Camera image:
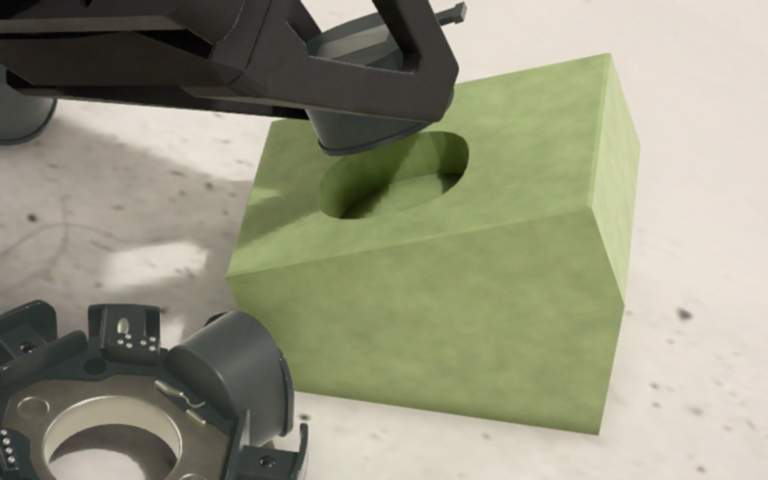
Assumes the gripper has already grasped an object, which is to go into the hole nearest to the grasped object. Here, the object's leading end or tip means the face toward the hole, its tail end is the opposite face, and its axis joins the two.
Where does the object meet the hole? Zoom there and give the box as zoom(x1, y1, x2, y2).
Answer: zoom(250, 0, 580, 330)
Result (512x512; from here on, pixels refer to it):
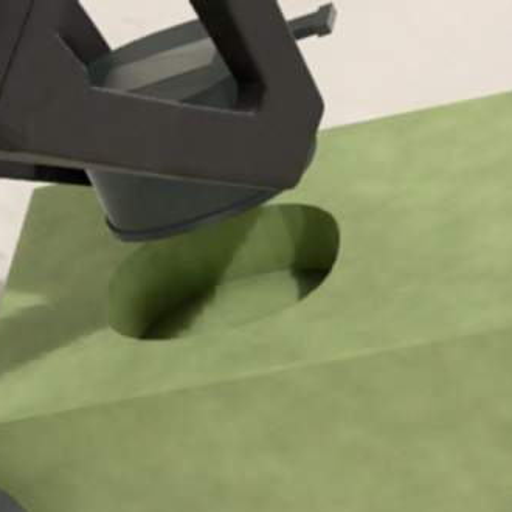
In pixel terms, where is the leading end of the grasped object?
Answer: [213, 184]
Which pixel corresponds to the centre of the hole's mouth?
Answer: [221, 270]
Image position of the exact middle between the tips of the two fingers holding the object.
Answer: [214, 146]
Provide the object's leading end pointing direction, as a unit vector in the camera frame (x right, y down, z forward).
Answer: [0.39, 0.82, 0.43]
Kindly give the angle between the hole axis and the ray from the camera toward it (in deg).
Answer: 59 degrees
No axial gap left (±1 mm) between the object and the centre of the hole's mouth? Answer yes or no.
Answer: no
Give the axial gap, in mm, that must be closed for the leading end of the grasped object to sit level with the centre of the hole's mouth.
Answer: 12.9 mm
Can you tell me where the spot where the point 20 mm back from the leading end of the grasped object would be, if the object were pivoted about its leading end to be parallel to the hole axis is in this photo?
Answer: [170, 72]
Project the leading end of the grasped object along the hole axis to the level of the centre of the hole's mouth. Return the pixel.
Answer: [240, 254]
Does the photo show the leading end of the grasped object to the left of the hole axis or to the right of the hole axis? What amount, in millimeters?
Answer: right, 3.5 mm
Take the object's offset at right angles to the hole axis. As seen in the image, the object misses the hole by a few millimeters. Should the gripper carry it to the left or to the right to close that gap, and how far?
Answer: To the left, 3.5 mm
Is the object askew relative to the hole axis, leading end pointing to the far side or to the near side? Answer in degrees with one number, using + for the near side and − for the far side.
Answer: +7
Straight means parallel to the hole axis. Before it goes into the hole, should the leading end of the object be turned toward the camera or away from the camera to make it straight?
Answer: away
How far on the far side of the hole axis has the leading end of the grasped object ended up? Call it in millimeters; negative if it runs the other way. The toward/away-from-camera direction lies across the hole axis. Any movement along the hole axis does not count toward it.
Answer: +2.7
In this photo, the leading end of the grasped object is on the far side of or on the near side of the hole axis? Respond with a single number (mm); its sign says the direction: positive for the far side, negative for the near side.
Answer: +2.7
